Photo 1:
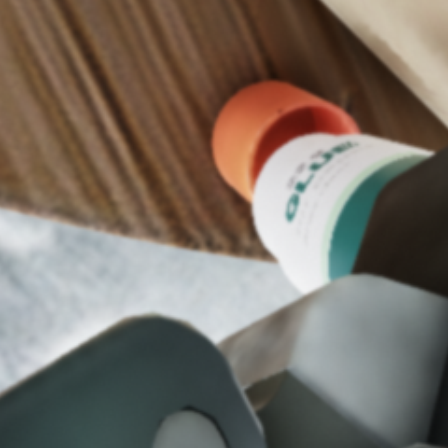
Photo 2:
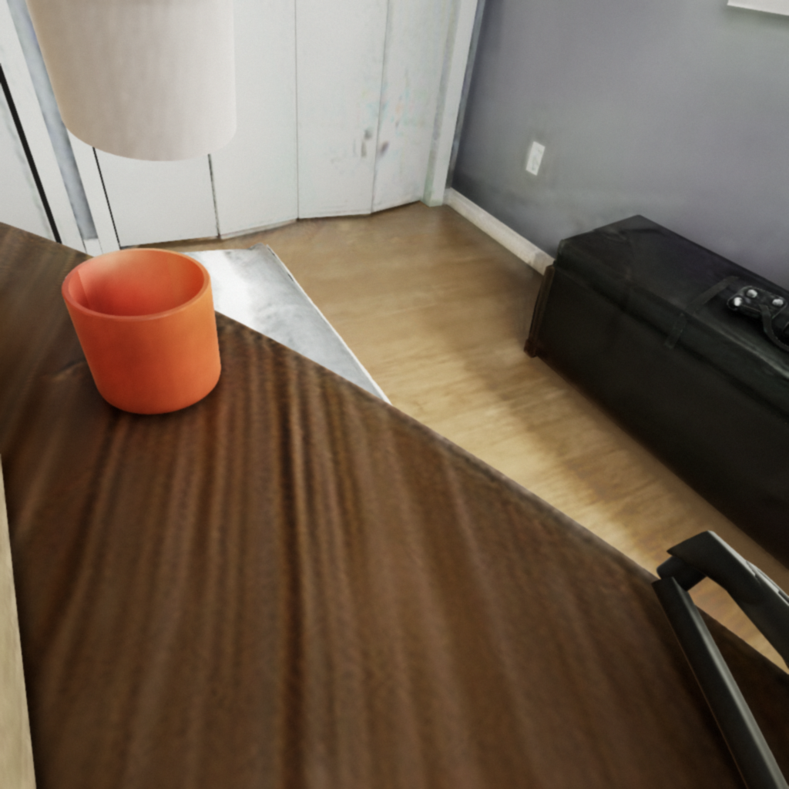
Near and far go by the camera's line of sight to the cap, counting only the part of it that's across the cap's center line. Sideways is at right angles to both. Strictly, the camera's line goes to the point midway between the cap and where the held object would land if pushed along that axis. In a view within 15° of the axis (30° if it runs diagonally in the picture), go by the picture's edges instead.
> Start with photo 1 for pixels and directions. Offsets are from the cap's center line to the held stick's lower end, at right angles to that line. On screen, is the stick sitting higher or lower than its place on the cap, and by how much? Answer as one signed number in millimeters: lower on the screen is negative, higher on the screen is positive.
+2.8 mm
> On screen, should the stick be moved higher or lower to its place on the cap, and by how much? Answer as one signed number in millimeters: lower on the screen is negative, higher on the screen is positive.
-2.8 mm
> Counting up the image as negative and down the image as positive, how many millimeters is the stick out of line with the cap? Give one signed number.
-2.8 mm
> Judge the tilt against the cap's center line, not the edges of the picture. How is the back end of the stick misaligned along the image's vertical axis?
Tilted up
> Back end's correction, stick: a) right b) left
a
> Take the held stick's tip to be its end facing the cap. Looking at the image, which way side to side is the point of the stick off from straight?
Right
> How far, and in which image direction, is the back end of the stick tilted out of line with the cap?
7° to the left
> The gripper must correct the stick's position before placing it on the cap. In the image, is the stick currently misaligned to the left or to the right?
To the left
